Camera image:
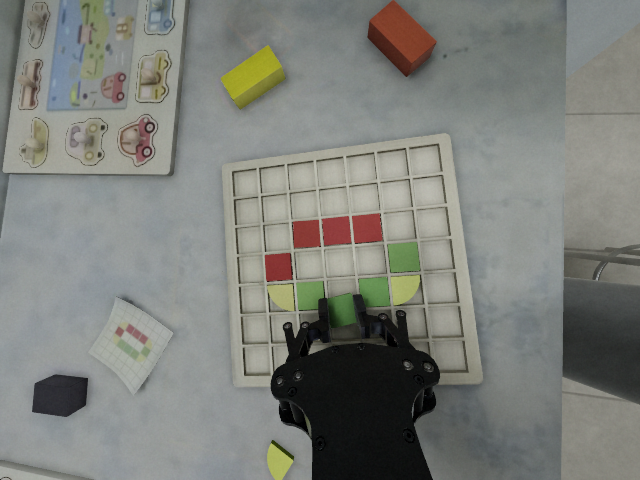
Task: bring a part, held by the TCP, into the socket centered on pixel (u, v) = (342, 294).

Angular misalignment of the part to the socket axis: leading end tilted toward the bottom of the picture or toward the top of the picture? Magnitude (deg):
Can't tell exactly from this view: probably between 14° up and 22° down. I'd look again from closer, or from another side.
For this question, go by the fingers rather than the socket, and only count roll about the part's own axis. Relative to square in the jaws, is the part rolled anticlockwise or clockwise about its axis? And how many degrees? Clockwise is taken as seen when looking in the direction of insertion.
8° anticlockwise
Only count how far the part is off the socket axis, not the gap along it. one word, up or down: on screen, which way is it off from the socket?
down
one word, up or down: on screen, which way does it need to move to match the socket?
up
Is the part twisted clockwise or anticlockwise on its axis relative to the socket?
Anticlockwise
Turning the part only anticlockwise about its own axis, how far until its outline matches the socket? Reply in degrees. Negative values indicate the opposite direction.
-10
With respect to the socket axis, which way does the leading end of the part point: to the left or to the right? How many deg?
Can't tell exactly from this view: probably between 35° left and 2° right. A closer look or another angle would help.
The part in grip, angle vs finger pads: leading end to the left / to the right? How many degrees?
Can't tell exactly from this view: somewhere between 30° left and 26° right. A closer look or another angle would help.
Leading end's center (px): (341, 309)
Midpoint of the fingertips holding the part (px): (340, 306)
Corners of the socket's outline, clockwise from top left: (326, 280), (355, 278), (358, 308), (329, 309)
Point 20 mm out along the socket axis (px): (342, 299)
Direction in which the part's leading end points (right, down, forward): [0.05, 0.10, 0.99]
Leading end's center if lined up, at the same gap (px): (342, 295)
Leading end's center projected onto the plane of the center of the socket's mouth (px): (341, 308)
